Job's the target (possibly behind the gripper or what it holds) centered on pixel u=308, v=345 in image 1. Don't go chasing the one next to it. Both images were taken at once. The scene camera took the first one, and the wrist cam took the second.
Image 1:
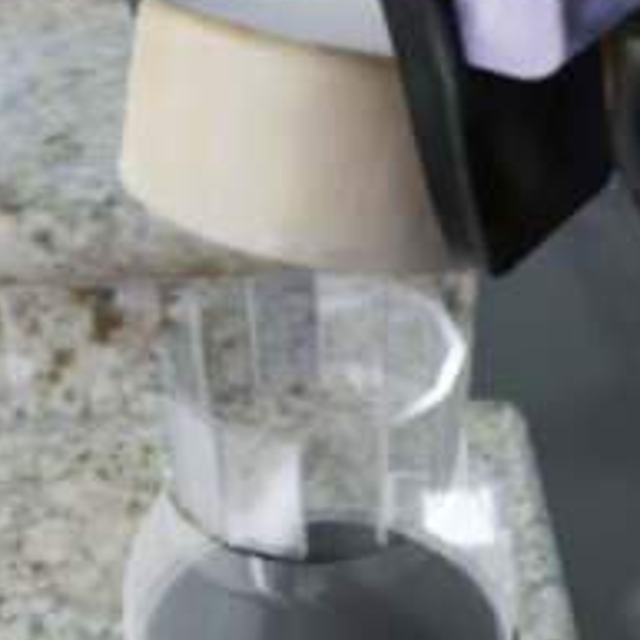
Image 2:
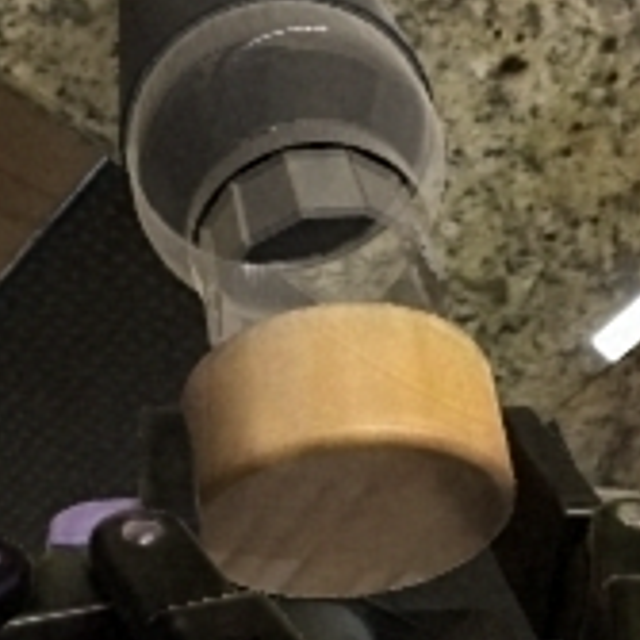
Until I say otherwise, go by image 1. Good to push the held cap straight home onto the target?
No. Swing the held cap's rear end 12.0° left and 7.4° towards the camera, pivoting on its leading end. Shift the held cap 2 mm left and 2 mm away from the camera. Then guide it straight on.

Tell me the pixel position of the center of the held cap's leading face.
[318, 196]

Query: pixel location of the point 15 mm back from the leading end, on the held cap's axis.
[339, 80]

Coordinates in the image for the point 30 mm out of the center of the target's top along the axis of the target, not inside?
[298, 145]

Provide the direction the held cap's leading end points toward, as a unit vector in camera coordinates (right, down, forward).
[-0.16, 0.84, 0.52]

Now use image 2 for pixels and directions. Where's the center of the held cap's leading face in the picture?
[336, 401]

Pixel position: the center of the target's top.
[329, 310]

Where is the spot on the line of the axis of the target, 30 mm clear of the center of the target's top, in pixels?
[360, 424]

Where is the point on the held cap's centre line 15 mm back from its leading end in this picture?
[346, 483]

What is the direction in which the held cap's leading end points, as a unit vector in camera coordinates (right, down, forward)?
[-0.02, -0.78, 0.62]

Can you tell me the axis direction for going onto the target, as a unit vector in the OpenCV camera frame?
[-0.05, -0.61, 0.79]

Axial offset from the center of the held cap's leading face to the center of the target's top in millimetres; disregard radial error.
24 mm

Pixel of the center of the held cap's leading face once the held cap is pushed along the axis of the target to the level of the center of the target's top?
[313, 312]

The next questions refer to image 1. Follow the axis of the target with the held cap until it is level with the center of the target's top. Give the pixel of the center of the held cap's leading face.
[323, 352]

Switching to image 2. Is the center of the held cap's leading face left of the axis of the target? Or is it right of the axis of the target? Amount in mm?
3 mm left
